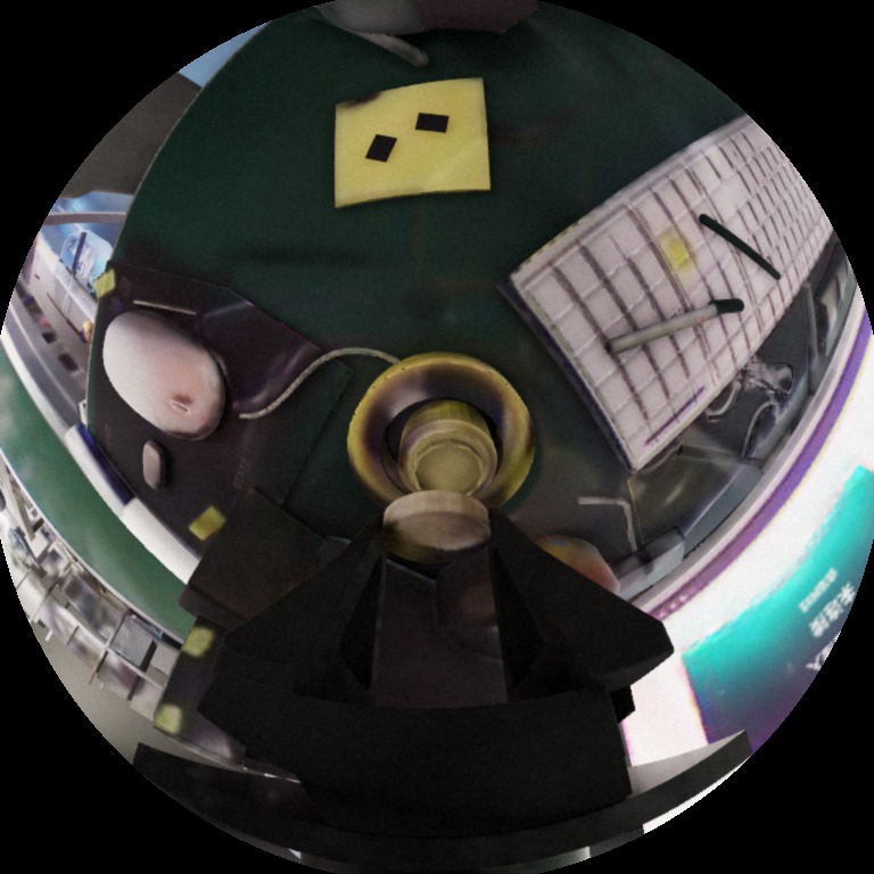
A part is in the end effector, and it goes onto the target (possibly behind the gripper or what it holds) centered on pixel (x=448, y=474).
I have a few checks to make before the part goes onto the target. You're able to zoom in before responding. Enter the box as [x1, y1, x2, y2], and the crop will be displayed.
[330, 380, 530, 580]
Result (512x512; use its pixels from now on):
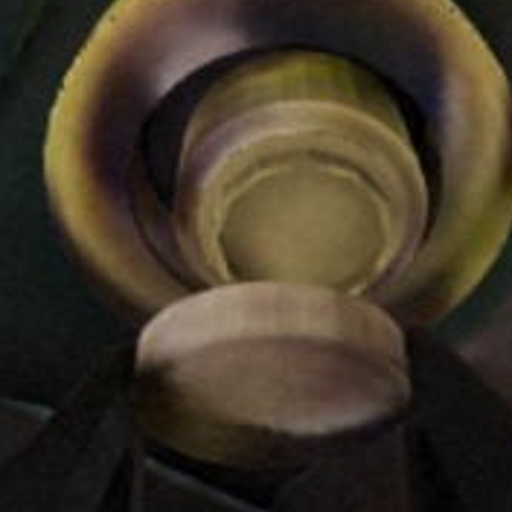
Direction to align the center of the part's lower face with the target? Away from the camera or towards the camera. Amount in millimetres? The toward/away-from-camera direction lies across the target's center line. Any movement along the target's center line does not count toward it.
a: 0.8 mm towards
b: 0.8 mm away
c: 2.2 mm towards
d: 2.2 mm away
d
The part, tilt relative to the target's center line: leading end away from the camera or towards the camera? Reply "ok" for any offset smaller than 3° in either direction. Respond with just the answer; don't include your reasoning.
towards
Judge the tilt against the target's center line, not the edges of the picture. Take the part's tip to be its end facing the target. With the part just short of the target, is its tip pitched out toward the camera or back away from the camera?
Out toward the camera
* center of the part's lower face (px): (270,362)
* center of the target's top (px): (303,241)
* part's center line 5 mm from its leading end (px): (271,391)
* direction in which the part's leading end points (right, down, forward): [-0.02, -0.68, 0.74]
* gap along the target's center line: 34.8 mm
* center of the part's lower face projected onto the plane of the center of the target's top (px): (268,233)
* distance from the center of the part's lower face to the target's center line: 6.8 mm
